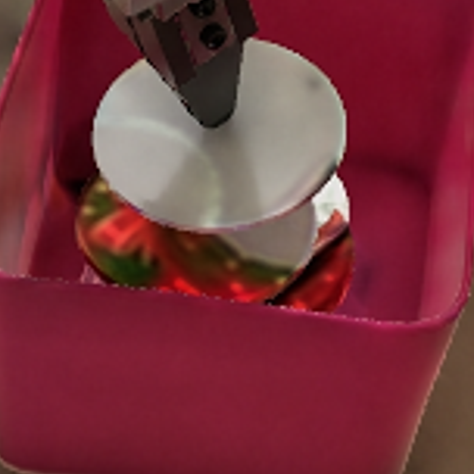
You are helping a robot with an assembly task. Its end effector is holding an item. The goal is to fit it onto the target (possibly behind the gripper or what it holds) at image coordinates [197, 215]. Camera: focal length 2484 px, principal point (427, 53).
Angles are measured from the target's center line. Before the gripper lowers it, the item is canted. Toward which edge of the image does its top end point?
Left
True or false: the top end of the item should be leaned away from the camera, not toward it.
True
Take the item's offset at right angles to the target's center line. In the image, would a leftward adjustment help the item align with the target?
Yes
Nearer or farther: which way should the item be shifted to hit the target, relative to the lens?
Farther
